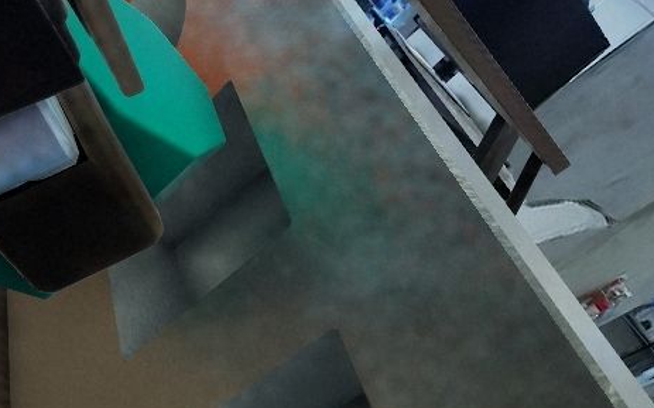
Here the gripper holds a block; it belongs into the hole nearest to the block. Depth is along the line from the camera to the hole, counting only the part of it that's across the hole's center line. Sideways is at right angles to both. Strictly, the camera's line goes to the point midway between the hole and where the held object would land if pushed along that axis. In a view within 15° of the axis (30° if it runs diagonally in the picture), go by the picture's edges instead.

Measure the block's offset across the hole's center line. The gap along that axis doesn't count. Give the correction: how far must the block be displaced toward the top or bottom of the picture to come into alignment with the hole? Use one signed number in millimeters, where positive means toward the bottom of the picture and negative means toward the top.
+3.2 mm
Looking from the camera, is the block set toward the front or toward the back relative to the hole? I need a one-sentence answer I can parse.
It is set toward the back.
